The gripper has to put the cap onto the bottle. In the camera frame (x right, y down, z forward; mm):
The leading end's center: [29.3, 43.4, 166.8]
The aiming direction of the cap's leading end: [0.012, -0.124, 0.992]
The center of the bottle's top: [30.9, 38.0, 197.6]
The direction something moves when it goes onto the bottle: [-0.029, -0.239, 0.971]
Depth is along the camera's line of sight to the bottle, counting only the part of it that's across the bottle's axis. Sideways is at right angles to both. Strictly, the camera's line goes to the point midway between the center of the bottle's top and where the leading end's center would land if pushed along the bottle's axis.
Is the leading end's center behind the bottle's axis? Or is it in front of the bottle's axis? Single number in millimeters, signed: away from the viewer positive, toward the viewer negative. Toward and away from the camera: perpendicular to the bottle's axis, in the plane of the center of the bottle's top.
-2.9
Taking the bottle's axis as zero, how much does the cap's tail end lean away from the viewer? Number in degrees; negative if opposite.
-7
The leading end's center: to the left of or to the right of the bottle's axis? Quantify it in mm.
1.6 mm left
